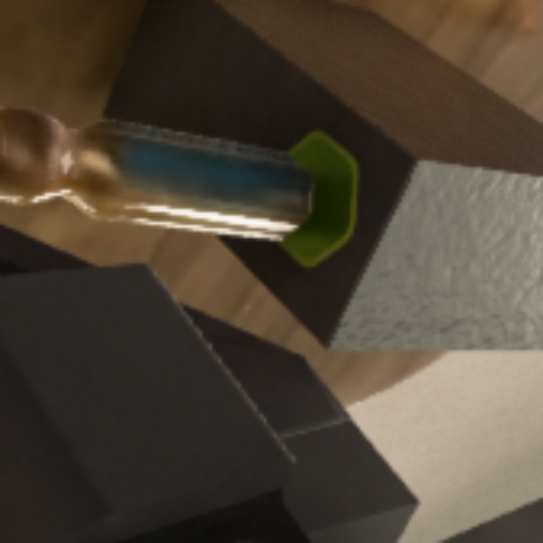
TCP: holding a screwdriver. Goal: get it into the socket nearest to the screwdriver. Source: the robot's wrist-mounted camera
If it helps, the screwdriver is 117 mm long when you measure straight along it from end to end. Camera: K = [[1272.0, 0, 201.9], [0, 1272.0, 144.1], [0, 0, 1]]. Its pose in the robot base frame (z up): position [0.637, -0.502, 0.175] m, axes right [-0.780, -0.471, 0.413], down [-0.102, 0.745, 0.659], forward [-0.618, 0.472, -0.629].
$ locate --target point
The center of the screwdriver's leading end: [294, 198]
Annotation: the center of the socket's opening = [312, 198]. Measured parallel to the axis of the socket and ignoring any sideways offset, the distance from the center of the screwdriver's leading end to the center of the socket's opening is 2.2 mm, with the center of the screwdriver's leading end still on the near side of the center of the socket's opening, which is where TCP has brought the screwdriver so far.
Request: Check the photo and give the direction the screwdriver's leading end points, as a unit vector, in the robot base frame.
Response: [-1.00, 0.05, 0.00]
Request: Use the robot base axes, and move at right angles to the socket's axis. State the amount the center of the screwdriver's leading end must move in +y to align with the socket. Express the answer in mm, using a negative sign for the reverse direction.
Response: -1.2
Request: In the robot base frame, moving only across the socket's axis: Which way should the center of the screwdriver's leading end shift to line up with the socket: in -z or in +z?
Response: +z
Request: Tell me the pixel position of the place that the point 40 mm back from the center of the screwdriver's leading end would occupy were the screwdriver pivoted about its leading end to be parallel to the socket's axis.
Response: [79, 176]
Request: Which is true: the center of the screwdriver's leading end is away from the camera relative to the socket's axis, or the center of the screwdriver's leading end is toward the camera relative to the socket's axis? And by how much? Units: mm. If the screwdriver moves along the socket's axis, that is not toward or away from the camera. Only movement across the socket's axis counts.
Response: Away, 1.7 mm
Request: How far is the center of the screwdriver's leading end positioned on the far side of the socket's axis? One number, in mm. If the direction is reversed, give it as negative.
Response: 1.7
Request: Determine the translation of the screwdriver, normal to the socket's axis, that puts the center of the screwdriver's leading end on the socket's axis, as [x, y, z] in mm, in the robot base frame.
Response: [0.0, -1.2, 1.2]
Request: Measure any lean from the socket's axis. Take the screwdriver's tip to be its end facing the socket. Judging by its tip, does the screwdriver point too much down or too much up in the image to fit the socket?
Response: down
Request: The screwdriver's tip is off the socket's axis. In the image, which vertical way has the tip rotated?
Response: Down
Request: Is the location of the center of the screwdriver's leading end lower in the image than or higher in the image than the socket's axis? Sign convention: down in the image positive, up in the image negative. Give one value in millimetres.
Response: 0.2
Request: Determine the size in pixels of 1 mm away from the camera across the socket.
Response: 4.4
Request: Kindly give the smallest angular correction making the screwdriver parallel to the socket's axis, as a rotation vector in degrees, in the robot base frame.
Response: [0, 0, 3]
